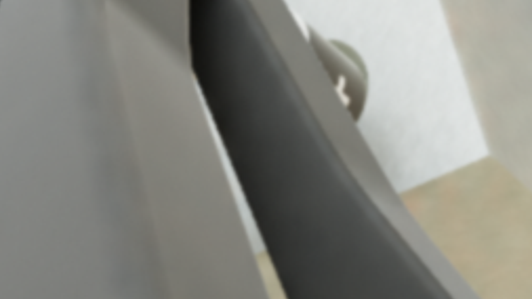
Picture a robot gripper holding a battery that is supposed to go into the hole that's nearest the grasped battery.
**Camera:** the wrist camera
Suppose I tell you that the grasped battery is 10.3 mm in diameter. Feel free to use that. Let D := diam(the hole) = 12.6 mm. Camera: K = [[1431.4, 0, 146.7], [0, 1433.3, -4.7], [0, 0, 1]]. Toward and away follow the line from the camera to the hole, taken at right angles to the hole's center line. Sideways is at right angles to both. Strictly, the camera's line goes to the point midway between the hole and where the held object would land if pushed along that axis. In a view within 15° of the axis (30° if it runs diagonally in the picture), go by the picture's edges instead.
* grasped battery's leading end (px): (330, 113)
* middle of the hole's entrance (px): (313, 94)
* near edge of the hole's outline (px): (352, 126)
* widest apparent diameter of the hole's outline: 122 px
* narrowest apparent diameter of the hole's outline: 97 px
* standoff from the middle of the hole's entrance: 0.0076 m
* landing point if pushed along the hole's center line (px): (366, 143)

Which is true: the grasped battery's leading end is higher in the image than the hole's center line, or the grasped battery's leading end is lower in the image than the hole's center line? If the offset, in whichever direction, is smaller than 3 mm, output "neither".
neither

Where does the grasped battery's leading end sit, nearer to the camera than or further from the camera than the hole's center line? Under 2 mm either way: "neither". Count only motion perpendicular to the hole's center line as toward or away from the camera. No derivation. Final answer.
nearer

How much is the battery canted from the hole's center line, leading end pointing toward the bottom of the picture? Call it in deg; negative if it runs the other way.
0

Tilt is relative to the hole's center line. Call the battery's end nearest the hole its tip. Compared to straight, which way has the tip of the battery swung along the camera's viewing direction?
Toward the camera
